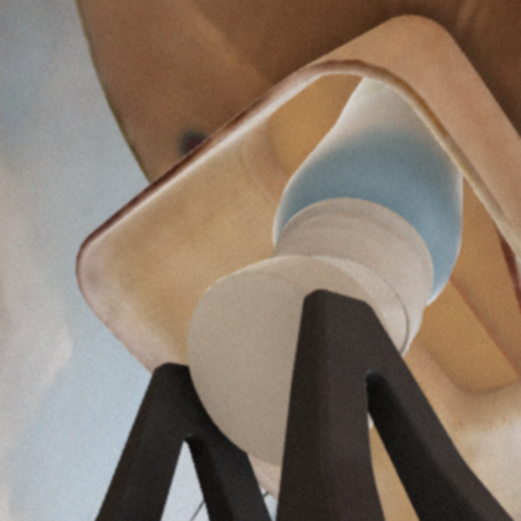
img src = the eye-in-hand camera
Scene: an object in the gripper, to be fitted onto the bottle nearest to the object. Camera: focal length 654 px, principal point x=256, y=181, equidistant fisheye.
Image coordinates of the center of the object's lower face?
x=305, y=351

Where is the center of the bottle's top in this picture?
x=332, y=322

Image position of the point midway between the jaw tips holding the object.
x=253, y=336

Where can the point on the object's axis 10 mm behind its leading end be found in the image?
x=277, y=368

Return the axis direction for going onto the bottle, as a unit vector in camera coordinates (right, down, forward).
[0.33, -0.42, 0.84]

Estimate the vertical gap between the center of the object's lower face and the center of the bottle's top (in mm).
9 mm

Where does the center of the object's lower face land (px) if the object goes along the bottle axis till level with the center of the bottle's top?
x=316, y=325

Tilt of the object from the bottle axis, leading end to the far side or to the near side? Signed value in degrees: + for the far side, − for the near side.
10

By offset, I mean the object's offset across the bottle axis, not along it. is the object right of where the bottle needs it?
no

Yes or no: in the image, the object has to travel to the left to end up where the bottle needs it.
No

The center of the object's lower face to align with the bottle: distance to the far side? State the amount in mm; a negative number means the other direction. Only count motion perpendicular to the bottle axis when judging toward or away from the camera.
-2

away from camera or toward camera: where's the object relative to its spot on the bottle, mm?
away from camera, 2 mm
